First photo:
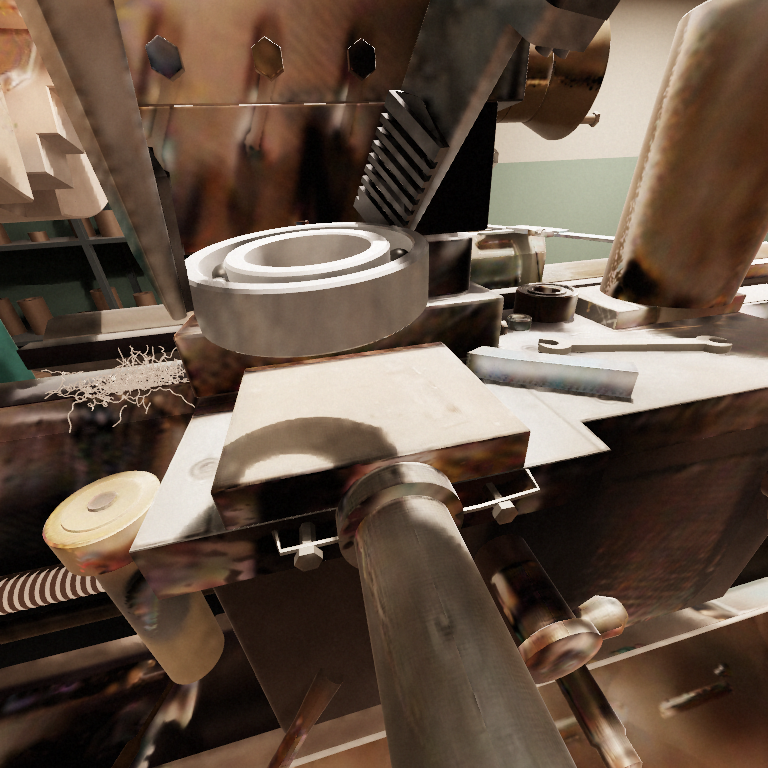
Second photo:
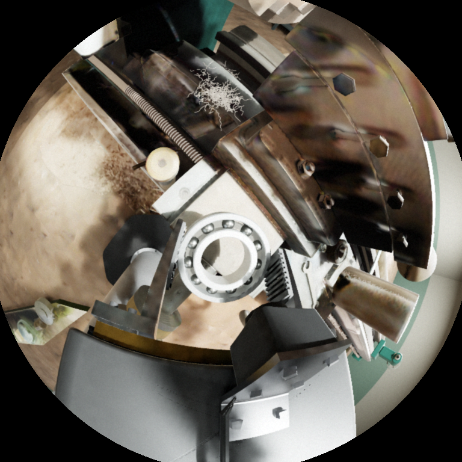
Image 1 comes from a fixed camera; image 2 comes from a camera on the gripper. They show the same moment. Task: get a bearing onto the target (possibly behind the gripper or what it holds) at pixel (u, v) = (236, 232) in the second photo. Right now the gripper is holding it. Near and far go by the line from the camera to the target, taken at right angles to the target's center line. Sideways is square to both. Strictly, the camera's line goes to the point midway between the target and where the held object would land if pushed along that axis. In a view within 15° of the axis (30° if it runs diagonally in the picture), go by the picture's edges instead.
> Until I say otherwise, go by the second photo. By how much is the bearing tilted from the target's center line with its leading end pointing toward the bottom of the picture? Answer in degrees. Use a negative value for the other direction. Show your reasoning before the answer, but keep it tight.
Leading end at (222, 255)
10 mm back along its center line: (224, 259)
If it were straight, that would be at (226, 258)
The difference has a component of 1.2 px toward the bottom of the picture
At about 1.31 px/mm, that's 1.2 / 1.31 = 0.9 mm
Its back end leans asin(0.9 / 10) = 5° that way, so its leading end points toward the top of the picture
Final answer: -5
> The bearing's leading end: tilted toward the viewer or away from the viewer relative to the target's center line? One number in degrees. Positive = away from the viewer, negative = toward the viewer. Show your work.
Leading end at (222, 255)
10 mm back along its center line: (224, 259)
If it were straight, that would be at (226, 258)
The difference has a component of 0.7 px toward the viewer
At about 1.22 px/mm, that's 0.7 / 1.22 = 0.6 mm
Its back end leans asin(0.6 / 10) = 3° that way, so its leading end points away from the viewer
Final answer: 3
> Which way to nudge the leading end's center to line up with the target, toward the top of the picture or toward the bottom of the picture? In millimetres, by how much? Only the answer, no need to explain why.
25.1 mm up
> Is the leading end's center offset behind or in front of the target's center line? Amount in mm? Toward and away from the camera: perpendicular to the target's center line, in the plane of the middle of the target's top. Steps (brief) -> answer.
The second photo: leading end at (222, 255), target at (236, 232)
The first photo: leading end at (317, 302), target at (361, 393)
Let g be the gap along the axis, d the offset away from the second photo's camera, and s the offset downward in the second photo
s ≈ 25.1 mm
In the second photo it looks -4.2 mm out along the axis: 0.37 g + 0.91 d - 0.16 s = -4.2
In the first photo it looks 30.6 mm out along the axis: 0.86 g + 0.19 d - 0.47 s = 30.6
Solving: g = 54.2 mm, d = -22.2 mm
Final answer: 22.2 mm in front
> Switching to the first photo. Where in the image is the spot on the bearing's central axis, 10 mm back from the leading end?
(312, 270)
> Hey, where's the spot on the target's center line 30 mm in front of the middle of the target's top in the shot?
(355, 334)
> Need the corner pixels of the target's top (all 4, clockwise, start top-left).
(243, 368), (442, 341), (533, 430), (207, 493)
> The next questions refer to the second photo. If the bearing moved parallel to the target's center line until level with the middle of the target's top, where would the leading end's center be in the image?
(209, 242)
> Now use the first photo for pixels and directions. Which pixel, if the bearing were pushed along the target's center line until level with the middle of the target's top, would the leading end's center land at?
(337, 436)
